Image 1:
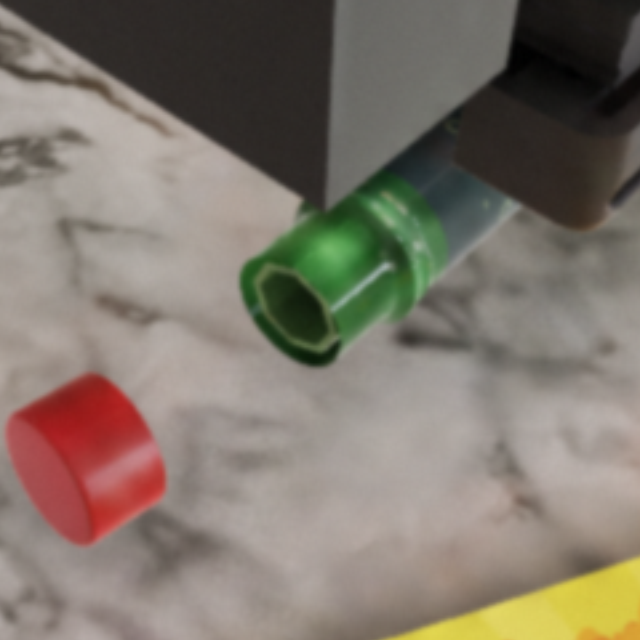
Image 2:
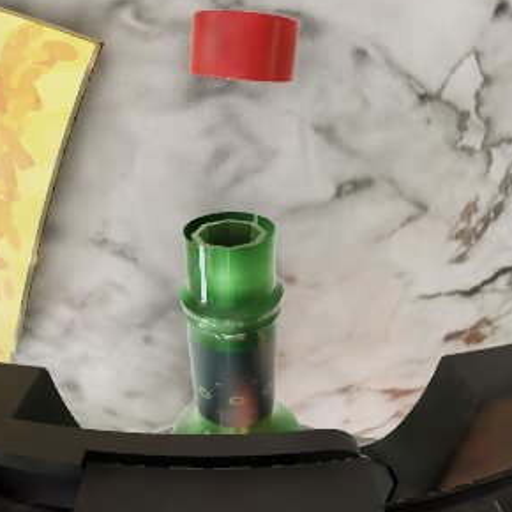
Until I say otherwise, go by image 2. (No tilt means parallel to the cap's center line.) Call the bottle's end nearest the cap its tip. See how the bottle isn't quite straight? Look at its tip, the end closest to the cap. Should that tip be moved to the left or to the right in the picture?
Right
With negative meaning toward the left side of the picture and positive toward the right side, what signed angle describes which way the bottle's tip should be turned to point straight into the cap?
+7°
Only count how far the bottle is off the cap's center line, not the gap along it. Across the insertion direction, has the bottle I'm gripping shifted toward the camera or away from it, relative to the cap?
It has shifted toward the camera.
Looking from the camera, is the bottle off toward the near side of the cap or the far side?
Near side
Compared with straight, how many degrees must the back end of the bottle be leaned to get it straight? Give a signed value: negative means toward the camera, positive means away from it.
+4°
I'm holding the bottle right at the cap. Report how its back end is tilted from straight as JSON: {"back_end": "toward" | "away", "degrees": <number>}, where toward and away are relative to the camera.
{"back_end": "toward", "degrees": 4}
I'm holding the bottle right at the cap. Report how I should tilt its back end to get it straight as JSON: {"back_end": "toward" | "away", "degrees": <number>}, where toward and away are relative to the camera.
{"back_end": "away", "degrees": 4}
